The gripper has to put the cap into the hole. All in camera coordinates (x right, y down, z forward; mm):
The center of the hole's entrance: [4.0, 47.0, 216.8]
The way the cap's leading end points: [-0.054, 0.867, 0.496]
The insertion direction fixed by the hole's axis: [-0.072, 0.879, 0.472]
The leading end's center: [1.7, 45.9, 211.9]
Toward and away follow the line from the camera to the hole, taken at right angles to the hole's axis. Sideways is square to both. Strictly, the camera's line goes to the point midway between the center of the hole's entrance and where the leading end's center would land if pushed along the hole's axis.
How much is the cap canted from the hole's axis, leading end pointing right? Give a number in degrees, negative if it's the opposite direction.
0.9

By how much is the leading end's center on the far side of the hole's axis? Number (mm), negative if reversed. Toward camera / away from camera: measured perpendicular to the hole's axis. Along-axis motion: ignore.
-4.0

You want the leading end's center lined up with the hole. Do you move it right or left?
Right

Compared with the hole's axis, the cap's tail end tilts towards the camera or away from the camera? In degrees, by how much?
1.6° towards
